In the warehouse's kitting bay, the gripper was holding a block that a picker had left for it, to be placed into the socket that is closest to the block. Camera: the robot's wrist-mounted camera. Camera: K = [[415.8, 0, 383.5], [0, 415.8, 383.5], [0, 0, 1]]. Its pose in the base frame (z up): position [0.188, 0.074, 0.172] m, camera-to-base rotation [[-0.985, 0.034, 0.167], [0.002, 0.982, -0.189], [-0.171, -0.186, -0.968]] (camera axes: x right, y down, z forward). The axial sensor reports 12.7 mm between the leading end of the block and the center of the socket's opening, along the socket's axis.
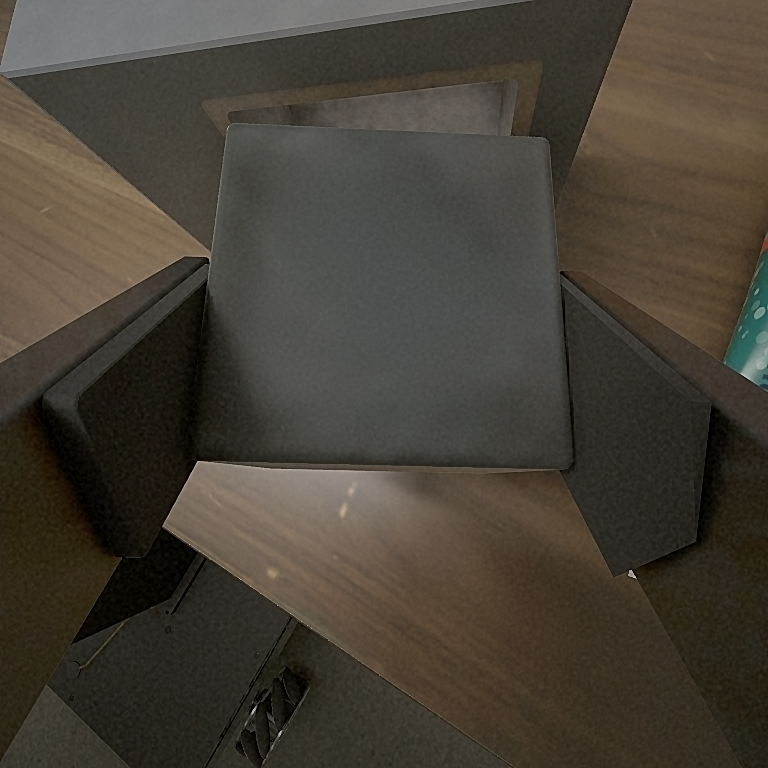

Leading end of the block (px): (385, 214)
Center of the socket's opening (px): (384, 182)
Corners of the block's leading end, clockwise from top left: (225, 117), (551, 133), (479, 270), (283, 263)
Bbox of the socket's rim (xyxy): [223, 77, 519, 240]
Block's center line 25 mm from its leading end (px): (382, 318)
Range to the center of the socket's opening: 11.3 cm
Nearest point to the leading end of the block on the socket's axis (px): (382, 230)
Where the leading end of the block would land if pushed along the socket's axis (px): (387, 163)
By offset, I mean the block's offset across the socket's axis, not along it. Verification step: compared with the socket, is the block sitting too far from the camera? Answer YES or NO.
NO
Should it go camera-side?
No.
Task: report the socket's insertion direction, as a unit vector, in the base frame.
[-0.05, -1.00, 0.00]
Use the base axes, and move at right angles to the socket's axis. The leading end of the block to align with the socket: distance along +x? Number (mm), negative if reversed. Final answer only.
1.7
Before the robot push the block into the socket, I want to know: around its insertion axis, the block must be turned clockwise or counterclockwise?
Counterclockwise
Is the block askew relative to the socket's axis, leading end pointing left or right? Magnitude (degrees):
1.2° left
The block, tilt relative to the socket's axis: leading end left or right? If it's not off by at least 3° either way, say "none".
none
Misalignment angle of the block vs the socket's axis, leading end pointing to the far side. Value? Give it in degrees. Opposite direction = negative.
2.5
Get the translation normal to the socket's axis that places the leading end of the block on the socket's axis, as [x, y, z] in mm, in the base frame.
[1.7, -0.1, -6.5]
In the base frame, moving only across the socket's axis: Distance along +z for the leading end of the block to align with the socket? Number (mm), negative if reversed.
-6.5
